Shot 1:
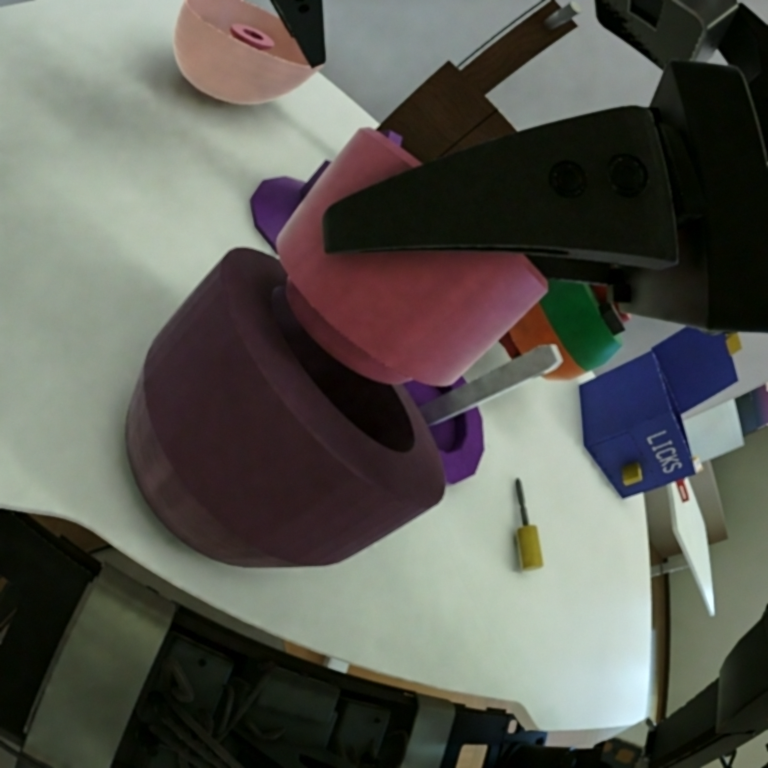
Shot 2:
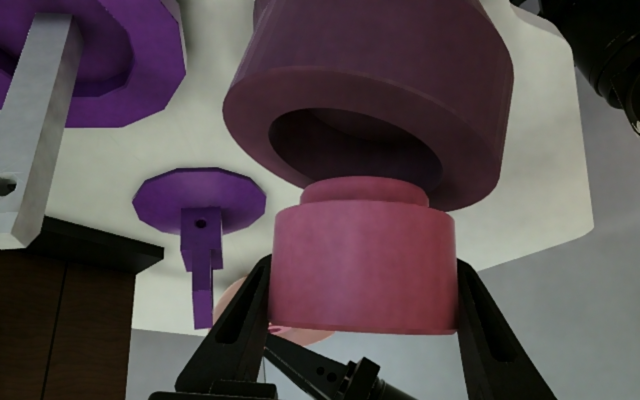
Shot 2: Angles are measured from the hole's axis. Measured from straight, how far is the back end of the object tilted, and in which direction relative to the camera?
4.0°, away from the camera
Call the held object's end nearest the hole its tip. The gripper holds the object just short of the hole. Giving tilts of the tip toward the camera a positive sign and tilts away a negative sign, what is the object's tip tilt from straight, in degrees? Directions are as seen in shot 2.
+4.0°
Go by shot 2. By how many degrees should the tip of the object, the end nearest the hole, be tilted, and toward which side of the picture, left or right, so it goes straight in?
13.5° to the right
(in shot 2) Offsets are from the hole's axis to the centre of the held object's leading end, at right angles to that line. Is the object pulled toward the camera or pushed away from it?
pushed
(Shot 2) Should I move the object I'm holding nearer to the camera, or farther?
I should move it nearer.
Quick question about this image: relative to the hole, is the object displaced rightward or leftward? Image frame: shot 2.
It's displaced rightward.
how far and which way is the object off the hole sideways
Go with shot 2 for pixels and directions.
8.6 mm right
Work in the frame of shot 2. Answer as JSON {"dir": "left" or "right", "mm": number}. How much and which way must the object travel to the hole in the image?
{"dir": "left", "mm": 8.6}
